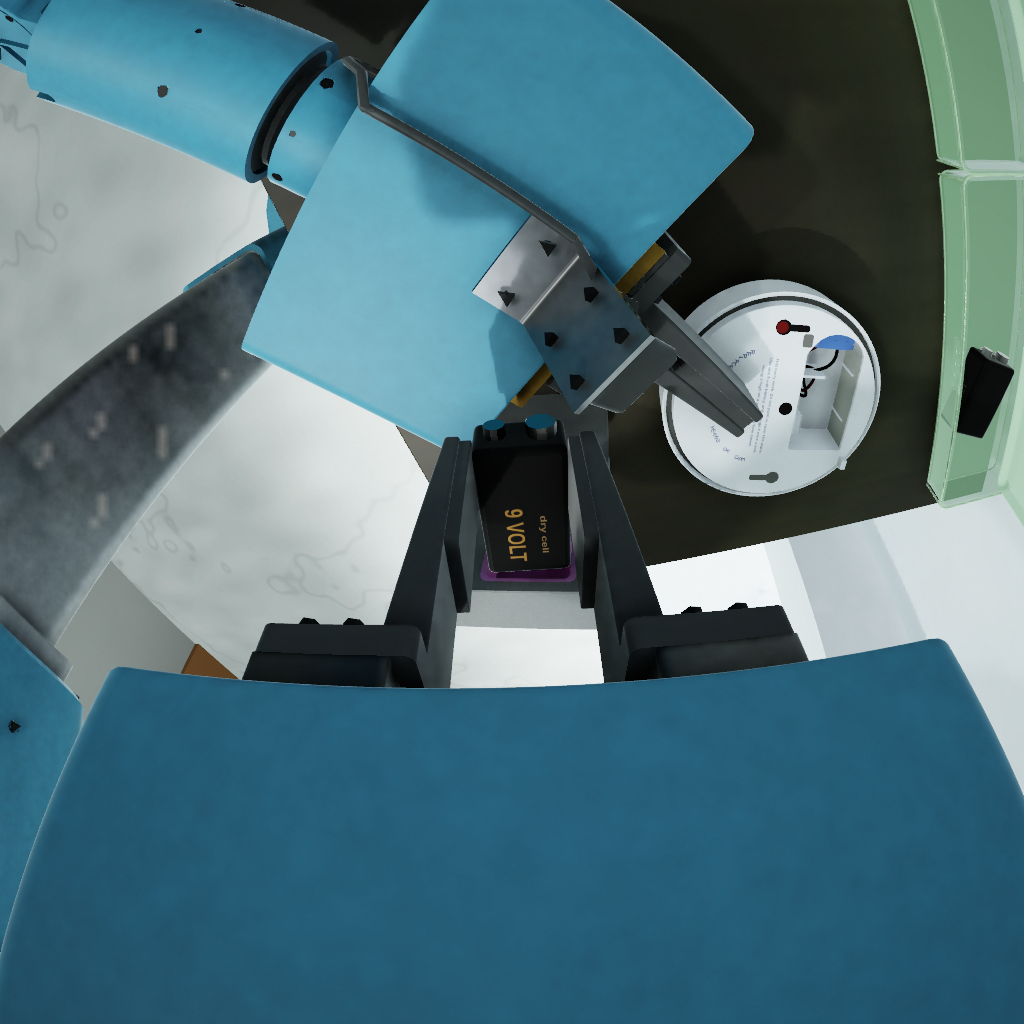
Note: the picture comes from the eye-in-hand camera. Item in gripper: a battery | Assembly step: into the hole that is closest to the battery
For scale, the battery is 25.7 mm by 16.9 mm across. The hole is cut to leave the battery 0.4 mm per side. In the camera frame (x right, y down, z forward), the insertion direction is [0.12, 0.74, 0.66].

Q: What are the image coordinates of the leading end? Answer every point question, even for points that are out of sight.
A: (529, 554)
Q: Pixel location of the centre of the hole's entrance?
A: (530, 557)
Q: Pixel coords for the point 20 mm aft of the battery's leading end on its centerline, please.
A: (525, 505)
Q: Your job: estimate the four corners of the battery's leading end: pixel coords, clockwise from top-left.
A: (491, 539), (567, 534), (571, 570), (489, 575)
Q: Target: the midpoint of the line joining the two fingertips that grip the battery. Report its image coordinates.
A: (521, 472)
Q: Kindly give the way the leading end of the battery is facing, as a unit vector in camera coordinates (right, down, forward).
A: [0.09, 0.78, 0.62]
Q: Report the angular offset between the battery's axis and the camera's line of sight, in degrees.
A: 47°
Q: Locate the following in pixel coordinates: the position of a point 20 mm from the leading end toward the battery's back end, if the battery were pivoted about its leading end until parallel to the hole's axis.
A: (523, 507)
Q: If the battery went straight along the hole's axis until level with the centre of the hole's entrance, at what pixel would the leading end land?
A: (530, 557)
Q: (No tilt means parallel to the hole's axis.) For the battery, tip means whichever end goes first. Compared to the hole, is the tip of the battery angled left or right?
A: Left.
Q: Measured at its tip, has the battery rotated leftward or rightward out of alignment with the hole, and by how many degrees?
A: Leftward, 2°
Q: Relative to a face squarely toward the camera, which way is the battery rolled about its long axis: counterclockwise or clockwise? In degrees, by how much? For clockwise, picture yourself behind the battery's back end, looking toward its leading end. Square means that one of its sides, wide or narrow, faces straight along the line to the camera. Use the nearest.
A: clockwise, 3°
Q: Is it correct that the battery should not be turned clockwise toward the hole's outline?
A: No
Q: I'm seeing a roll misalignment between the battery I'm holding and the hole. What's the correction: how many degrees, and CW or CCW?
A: 7° CW
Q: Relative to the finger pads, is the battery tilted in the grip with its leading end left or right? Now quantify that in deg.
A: right, 2°
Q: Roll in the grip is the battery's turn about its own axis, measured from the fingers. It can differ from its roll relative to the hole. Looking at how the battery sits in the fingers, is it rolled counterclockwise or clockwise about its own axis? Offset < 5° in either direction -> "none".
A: none
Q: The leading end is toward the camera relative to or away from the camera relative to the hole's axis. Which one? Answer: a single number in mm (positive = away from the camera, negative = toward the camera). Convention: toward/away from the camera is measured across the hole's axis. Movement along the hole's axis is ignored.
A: 0
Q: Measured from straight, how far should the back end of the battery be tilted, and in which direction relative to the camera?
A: 3°, toward the camera
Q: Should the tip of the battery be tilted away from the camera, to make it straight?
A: Yes
